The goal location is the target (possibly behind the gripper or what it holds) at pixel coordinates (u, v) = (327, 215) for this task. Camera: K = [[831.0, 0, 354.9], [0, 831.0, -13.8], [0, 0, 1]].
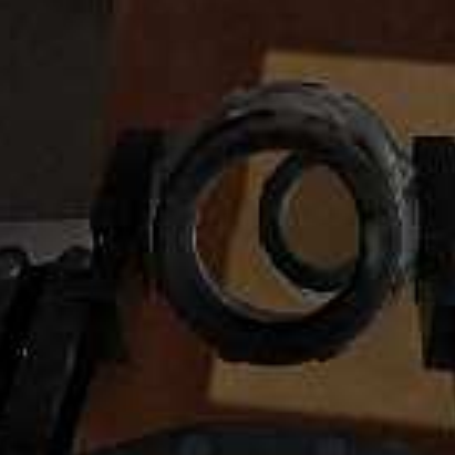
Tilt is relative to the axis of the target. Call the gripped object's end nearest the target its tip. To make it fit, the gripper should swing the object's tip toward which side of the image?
Right
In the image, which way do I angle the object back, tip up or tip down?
Tip down
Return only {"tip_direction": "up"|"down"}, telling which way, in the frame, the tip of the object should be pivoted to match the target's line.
{"tip_direction": "down"}
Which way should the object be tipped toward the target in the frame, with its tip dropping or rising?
dropping
